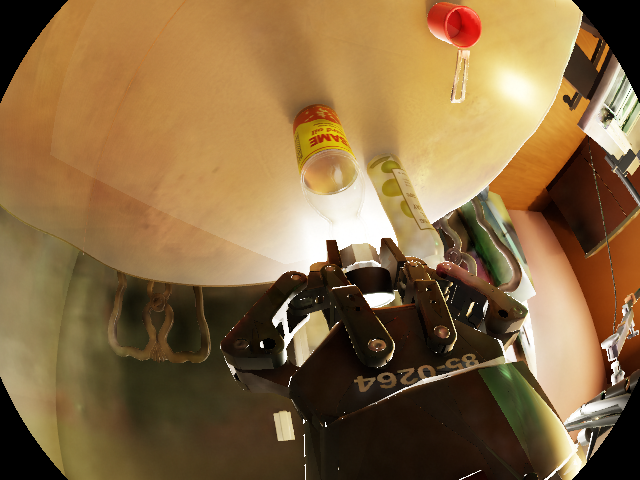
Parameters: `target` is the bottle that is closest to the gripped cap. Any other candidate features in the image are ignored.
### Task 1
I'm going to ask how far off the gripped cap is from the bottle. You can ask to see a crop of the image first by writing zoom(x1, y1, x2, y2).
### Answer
zoom(320, 230, 420, 330)
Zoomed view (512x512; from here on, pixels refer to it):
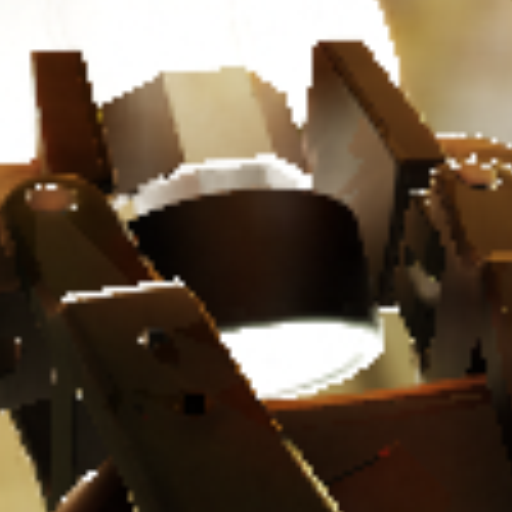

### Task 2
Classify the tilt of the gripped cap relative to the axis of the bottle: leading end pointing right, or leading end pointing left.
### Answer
Right

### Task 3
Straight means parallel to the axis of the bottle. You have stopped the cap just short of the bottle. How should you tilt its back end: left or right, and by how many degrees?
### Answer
Right, 5°

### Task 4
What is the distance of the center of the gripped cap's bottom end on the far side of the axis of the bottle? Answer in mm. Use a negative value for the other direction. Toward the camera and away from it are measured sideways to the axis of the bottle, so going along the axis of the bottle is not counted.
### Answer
-6.0

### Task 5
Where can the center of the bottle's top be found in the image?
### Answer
(204, 211)

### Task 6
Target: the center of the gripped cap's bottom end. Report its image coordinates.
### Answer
(222, 245)

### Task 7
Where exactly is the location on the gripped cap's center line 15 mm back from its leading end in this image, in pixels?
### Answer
(240, 357)

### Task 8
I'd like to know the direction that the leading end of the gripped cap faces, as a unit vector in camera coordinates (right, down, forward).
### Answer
[-0.07, -0.84, 0.54]

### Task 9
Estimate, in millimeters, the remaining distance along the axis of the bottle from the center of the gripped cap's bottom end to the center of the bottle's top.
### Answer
7.9 mm

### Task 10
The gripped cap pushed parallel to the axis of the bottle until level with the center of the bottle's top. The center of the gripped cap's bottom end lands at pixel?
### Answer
(208, 191)

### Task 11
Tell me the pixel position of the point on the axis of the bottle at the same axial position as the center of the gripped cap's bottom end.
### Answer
(218, 264)

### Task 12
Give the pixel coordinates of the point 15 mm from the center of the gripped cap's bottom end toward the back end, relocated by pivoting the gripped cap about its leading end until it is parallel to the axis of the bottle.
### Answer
(251, 355)

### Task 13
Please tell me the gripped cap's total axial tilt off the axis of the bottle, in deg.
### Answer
5°
